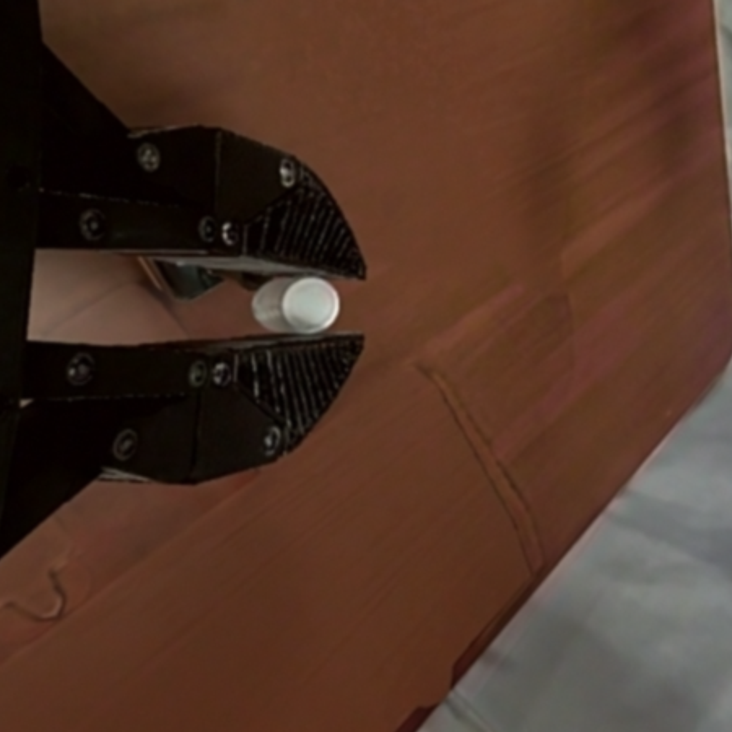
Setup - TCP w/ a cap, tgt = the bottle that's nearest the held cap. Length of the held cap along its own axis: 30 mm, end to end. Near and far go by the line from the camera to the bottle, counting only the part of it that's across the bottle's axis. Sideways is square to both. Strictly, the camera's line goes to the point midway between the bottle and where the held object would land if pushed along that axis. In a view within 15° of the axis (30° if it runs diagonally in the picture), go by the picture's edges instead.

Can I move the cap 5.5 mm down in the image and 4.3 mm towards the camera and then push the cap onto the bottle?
No. That move goes the wrong way. Swing the cap's tail end 7 degrees down in the image and 16 degrees away from the camera, pivoting on its leading end. Move the cap 5.5 mm up in the image and 4.3 mm towards the camera. Then slide it straight on.
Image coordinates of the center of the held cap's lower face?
(280, 305)
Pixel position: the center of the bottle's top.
(255, 273)
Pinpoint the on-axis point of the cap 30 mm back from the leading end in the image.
(310, 304)
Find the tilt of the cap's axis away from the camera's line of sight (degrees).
14 degrees
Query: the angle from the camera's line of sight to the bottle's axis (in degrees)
26 degrees
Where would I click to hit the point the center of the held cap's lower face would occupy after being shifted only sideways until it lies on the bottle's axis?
(278, 283)
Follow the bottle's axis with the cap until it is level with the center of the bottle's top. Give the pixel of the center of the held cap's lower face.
(258, 294)
